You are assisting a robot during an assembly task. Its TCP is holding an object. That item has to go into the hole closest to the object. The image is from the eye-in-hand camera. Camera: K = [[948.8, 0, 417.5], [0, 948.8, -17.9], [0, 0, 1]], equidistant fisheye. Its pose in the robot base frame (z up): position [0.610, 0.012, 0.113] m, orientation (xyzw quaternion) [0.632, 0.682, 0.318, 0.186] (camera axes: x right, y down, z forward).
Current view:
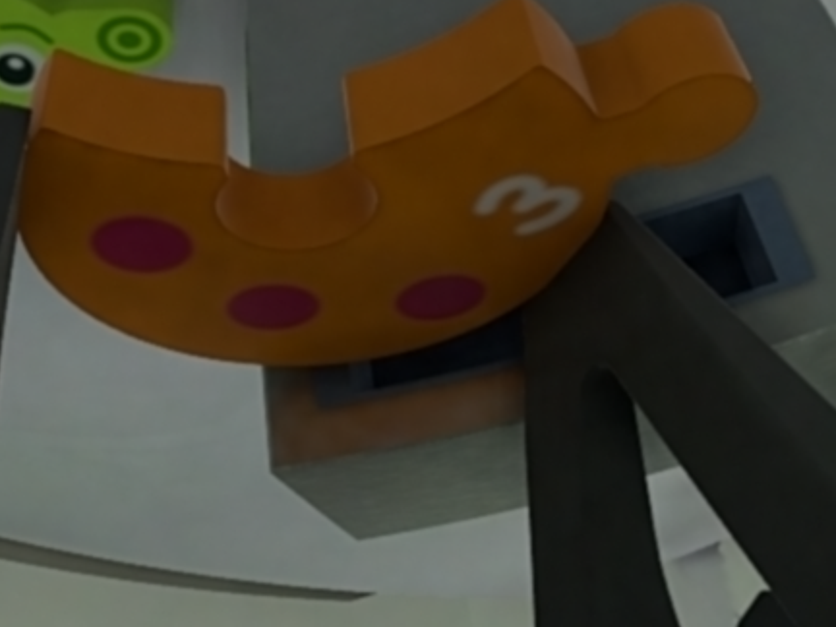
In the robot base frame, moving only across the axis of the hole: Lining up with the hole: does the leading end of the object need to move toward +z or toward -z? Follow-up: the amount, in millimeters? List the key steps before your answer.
Move to the right ≈ 17.1 mm, along [-0.34, 0.93, -0.14]
Move away from the viewer ≈ -2.9 mm, along [0.05, -0.13, -0.99]
z: 17.1 × -0.14 + -2.9 × -0.99 = 0.5 mm
Final answer: +z, 0.5 mm
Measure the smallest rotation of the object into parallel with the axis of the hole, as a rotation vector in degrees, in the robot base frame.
[0, 1, -2]
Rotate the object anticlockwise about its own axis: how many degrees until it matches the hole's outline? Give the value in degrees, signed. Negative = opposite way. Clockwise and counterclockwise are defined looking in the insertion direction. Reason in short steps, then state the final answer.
Across its leading end, its midline runs from [313, 337] to [467, 302]
Matched to the hole, that would run from [313, 338] to [467, 301]
So it's rolled about 0°
Final answer: 0
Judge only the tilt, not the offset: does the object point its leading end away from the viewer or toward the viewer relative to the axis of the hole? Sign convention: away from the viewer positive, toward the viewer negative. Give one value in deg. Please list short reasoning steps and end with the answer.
If it were straight, the object would be seen about 29° from end-on
It's seen about 30° from end-on
Its back end leans 30 - 29 = 1° away from the viewer, so its leading end points toward the viewer
Final answer: -1
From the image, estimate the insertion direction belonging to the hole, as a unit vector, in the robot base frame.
[0.94, 0.34, 0.00]
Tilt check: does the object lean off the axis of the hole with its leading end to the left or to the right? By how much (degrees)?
right, 1°
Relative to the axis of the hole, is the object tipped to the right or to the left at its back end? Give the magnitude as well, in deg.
left, 1°
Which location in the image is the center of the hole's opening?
[555, 295]
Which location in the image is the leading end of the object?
[389, 321]
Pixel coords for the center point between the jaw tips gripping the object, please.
[309, 202]
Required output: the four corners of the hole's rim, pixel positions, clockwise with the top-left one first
[340, 297], [740, 192], [778, 281], [352, 394]
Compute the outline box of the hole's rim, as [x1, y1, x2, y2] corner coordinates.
[340, 192, 778, 394]
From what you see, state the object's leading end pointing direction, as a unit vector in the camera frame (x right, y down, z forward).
[0.24, 0.70, 0.67]
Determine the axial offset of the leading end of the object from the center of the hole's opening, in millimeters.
2.2 mm
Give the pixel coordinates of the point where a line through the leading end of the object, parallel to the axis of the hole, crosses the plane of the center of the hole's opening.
[394, 329]
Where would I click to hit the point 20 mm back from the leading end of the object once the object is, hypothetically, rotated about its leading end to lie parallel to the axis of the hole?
[336, 225]
